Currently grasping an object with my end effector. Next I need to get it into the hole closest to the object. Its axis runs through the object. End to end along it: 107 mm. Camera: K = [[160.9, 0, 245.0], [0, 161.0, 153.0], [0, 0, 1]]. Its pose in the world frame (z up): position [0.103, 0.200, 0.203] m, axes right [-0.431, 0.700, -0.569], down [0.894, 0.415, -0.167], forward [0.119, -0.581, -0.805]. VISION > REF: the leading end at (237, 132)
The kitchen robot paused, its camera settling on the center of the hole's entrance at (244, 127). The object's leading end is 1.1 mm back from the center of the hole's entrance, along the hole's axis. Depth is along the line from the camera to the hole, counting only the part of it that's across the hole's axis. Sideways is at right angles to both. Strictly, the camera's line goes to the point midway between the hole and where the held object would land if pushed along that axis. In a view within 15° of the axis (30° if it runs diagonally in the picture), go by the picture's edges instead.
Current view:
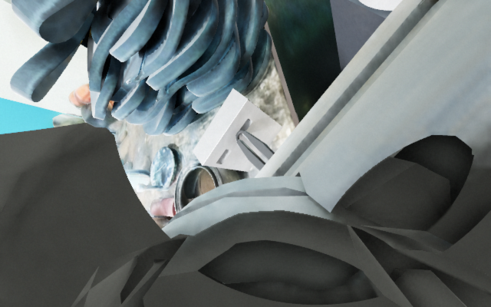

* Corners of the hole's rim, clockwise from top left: (247, 118), (253, 121), (241, 136), (236, 134)
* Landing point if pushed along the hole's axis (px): (236, 131)

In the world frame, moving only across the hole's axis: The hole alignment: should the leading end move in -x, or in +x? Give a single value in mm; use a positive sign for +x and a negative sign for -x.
-7.5

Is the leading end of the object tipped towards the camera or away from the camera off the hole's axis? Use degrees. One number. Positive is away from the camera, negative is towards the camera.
1.3

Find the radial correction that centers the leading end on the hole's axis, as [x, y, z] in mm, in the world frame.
[-7.5, 1.8, -6.7]

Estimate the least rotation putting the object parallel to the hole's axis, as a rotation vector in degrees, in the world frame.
[-1, 0, 0]

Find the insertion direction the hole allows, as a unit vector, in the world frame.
[-0.23, -0.97, 0.00]

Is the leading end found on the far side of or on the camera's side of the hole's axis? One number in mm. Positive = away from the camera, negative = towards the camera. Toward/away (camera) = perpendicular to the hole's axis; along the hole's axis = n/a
-5.1

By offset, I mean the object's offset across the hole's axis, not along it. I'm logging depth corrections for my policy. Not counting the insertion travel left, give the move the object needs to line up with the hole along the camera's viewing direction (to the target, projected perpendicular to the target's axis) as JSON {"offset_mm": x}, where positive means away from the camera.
{"offset_mm": 5.1}
